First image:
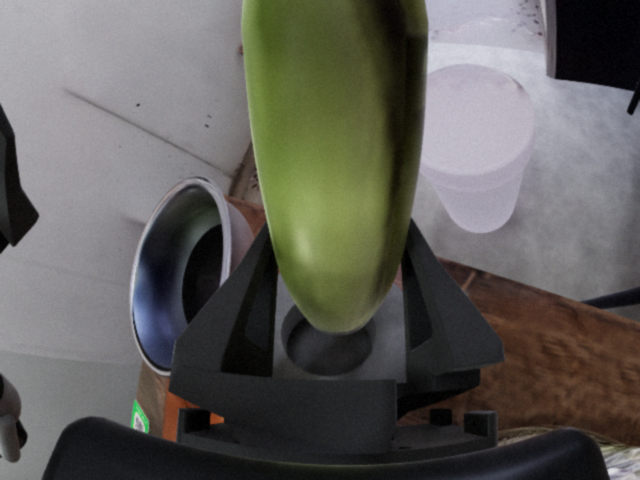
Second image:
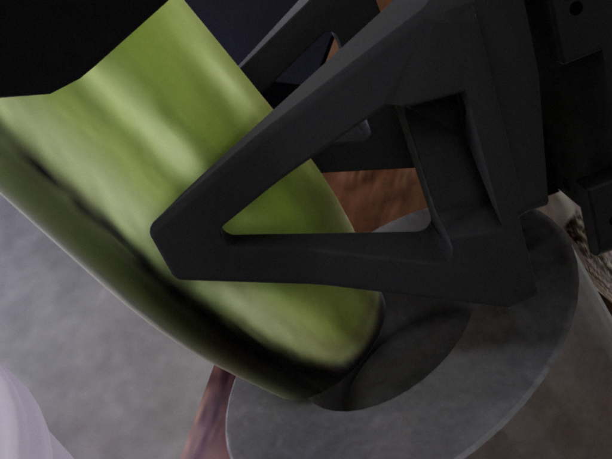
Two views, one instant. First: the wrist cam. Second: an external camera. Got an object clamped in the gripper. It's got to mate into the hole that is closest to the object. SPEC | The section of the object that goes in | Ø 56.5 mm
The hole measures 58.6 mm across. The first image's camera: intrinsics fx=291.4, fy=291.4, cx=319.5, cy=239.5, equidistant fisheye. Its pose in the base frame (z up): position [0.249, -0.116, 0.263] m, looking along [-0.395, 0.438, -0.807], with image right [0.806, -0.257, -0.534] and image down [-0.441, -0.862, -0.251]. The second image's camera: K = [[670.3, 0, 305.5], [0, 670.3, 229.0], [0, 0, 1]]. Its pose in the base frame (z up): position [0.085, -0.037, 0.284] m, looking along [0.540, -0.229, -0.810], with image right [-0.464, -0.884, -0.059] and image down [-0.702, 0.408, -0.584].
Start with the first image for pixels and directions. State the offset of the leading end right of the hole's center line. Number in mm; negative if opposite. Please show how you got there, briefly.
Leading end at (338, 305), hole at (328, 331)
Gap along the axis ≈ 2.7 mm
Pushed straight in, it lands at (338, 307)
Its miss has a component of 10.2 px right
Scale that way ≈ 1.59 px/mm
Offset = 10.2 / 1.59 = 6.4 mm
=> +6.4

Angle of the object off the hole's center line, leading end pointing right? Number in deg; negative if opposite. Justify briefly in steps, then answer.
Leading end at (338, 305)
50 mm back along its center line: (338, 250)
If it were straight, that would be at (339, 254)
The difference has a component of 0.3 px left
At about 1.98 px/mm, that's 0.3 / 1.98 = 0.2 mm
Its tail end leans asin(0.2 / 50) = 0° that way
=> 0

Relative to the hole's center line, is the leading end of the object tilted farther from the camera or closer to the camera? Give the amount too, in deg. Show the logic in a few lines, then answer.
Leading end at (338, 305)
50 mm back along its center line: (338, 250)
If it were straight, that would be at (339, 254)
The difference has a component of 4.5 px farther from the camera
At about 1.49 px/mm, that's 4.5 / 1.49 = 3.0 mm
Its tail end leans asin(3.0 / 50) = 3° that way, so its leading end points closer to the camera
=> 3 degrees closer

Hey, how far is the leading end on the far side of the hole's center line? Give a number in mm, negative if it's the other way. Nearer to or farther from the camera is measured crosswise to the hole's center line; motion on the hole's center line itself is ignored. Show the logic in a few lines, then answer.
The first image: leading end at (338, 305), hole at (328, 331)
The second image: leading end at (326, 340), hole at (381, 328)
Let g be the gap along the axis, d the offset away from the first image's camera, and s the offset to the right in the first image
s ≈ 6.4 mm
In the first image it looks 15.8 mm out along the axis: 0.44 g + 0.9 d - 0.04 s = 15.8
In the second image it looks 7.1 mm out along the axis: 0.83 g + 0.08 d + 0.55 s = 7.1
Solving: g = 2.7 mm, d = 16.5 mm
=> +16.5

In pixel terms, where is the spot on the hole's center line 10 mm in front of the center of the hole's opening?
(328, 323)

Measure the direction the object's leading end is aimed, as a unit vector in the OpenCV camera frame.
[0.05, 0.73, 0.68]

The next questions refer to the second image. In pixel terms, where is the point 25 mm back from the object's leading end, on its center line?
(275, 286)

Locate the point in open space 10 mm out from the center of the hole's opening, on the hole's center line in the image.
(363, 305)

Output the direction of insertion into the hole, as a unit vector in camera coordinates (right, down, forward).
[0.56, 0.73, 0.40]

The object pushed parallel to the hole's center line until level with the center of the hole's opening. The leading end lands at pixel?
(331, 346)
